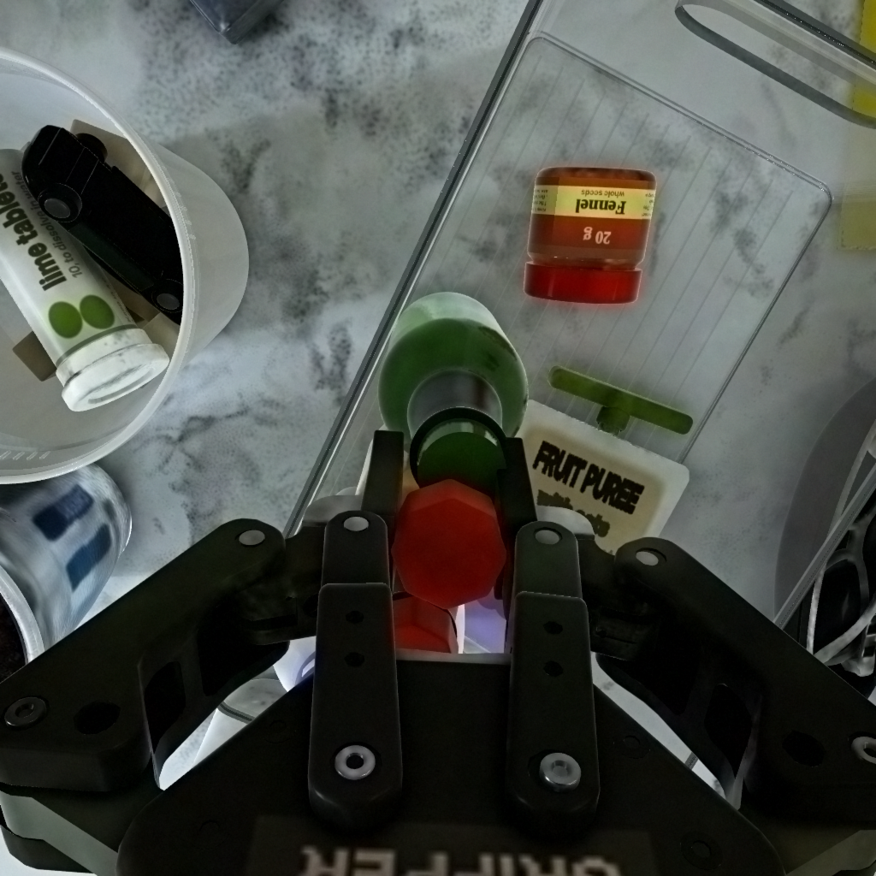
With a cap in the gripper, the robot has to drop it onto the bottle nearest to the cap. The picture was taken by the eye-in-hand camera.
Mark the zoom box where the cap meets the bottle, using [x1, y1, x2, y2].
[320, 420, 610, 710]
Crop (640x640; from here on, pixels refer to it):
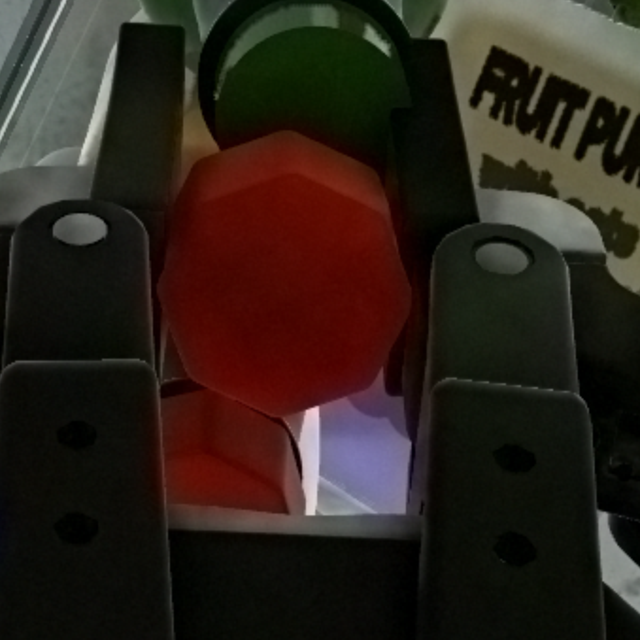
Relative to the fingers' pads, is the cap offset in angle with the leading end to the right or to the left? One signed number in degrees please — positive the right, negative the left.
0
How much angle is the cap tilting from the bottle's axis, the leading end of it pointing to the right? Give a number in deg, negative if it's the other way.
-1
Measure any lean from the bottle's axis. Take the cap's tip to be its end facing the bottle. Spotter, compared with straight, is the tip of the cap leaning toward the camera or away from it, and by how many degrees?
Away from the camera, 4°
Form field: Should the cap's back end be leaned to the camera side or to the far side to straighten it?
The back end should be leaned 4° to the far side.
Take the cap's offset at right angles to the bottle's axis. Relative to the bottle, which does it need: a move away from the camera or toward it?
toward
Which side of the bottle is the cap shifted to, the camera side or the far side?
The far side, 11.4 mm.
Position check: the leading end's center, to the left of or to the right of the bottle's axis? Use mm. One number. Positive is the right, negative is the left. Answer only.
-4.3
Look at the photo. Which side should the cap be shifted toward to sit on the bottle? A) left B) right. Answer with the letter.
B
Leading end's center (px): (280, 250)
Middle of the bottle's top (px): (314, 122)
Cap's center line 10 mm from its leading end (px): (283, 282)
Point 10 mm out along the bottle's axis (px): (317, 154)
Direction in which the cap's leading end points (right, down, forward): [-0.02, -0.18, 0.98]
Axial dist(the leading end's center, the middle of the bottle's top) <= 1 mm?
No
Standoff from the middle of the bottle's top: 5.3 mm
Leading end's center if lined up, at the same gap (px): (316, 138)
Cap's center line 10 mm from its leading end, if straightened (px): (281, 290)
